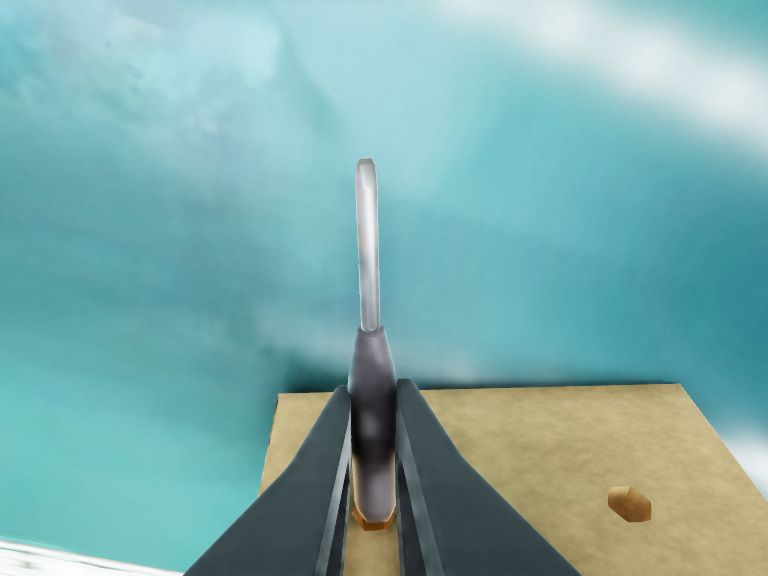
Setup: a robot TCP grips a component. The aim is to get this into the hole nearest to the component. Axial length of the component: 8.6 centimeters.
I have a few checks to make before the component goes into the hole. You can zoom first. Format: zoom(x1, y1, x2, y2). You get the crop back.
zoom(280, 390, 460, 570)
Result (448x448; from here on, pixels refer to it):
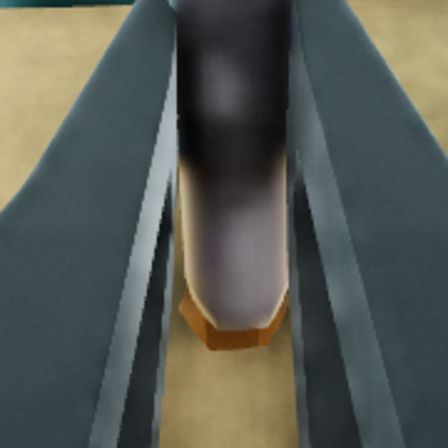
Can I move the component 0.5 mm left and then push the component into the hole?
Not yet. Swing the component's tail end 4° toward the camera, pivoting on its leading end. Then make that move, and push it straight in.
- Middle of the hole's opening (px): (234, 302)
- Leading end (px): (240, 299)
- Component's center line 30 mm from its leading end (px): (233, 67)
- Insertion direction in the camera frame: [0.00, 0.85, 0.53]
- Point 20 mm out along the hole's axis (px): (231, 165)
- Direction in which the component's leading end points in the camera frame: [0.01, 0.88, 0.48]
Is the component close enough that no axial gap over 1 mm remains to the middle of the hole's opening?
Yes
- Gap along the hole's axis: 0.6 mm
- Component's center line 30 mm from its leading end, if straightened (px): (236, 83)
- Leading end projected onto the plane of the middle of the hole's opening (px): (240, 303)
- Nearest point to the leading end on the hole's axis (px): (234, 298)
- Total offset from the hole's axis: 0.5 mm
